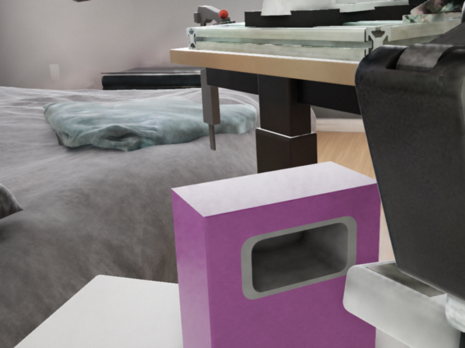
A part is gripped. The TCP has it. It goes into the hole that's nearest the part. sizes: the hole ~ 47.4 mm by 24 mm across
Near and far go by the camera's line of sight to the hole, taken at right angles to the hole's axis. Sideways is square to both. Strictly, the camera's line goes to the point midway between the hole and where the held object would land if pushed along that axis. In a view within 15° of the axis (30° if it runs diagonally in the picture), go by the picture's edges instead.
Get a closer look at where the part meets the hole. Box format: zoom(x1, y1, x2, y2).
zoom(170, 88, 430, 348)
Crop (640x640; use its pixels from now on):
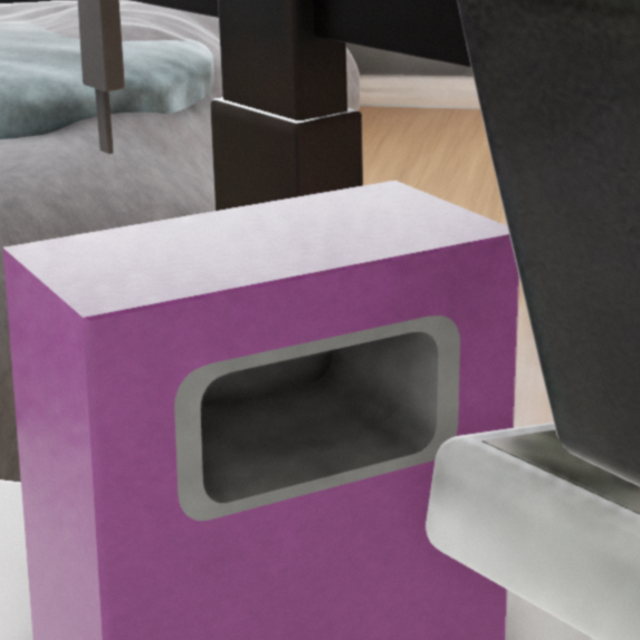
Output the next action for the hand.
Swing the part's back end 6.6 degrees toward the bottom of the picture and 6.1 degrees nearer to the camera, pivoting on its leading end. Roll it 10.4 degrees anticlockwise, as seen from its back end. Shift the part 10.3 mm toward the bottom of the picture and 12.0 mm nearer to the camera. Then push it straight in.
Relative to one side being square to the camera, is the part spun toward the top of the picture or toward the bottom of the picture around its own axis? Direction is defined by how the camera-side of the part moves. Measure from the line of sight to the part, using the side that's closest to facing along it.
down
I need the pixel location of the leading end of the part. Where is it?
[515, 472]
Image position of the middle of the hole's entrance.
[324, 415]
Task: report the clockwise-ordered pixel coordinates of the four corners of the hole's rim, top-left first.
[199, 379], [438, 326], [436, 448], [203, 508]
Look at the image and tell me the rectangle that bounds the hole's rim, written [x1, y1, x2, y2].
[199, 326, 438, 508]
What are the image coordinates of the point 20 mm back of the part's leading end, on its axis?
[618, 521]
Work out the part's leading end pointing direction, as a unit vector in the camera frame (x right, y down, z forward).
[-0.54, -0.21, 0.81]
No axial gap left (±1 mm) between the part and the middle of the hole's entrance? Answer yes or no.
no
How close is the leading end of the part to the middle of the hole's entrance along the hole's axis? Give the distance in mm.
32.2 mm
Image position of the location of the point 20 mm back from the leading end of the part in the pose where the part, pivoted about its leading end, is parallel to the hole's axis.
[603, 529]
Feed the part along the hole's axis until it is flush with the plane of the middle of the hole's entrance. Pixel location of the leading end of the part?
[400, 397]
